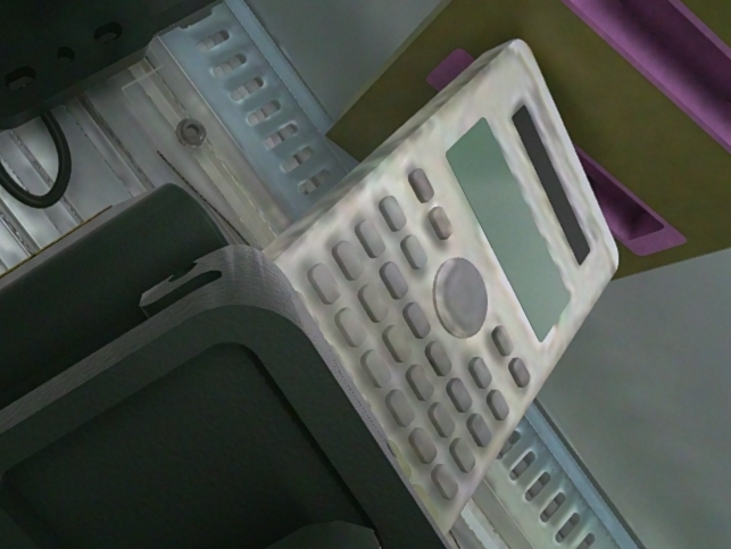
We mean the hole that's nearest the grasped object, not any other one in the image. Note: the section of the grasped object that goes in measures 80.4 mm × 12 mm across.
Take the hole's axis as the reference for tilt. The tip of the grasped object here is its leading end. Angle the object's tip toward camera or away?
toward
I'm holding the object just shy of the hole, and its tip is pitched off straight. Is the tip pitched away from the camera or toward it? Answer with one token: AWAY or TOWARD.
AWAY
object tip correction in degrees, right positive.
-8
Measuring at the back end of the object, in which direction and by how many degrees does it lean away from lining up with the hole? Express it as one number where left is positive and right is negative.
+8°
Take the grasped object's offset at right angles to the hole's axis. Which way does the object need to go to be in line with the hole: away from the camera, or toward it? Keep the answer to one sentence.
It needs to go away from the camera.
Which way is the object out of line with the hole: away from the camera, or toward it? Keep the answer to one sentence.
It is out of line toward the camera.
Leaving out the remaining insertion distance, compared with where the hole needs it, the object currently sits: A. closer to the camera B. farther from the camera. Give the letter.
A
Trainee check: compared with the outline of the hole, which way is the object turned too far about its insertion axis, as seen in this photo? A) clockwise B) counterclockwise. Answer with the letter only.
A
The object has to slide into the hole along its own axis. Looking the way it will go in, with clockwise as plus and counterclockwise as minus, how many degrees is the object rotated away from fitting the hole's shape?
+16°
